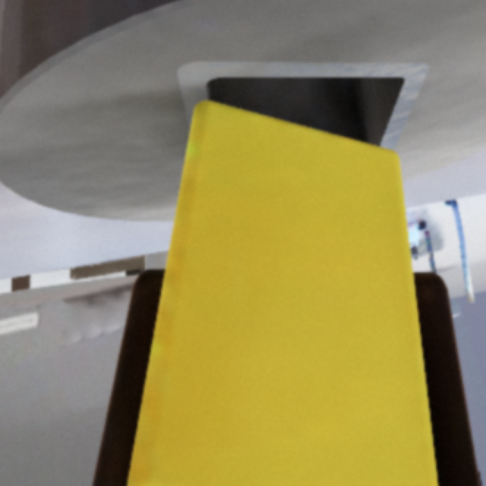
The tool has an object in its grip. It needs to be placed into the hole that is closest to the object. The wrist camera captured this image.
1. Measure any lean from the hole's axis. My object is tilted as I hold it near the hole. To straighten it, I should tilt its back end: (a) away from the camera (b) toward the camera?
a
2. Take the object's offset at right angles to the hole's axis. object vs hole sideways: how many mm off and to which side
3.2 mm, left
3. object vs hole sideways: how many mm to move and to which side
3.2 mm, right
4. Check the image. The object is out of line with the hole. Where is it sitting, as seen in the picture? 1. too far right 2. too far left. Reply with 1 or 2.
2
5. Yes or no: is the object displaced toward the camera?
Yes
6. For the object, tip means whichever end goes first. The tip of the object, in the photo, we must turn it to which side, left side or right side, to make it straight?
left
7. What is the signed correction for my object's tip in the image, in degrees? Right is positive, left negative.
-10°
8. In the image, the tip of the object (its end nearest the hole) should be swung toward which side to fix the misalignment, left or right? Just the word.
left
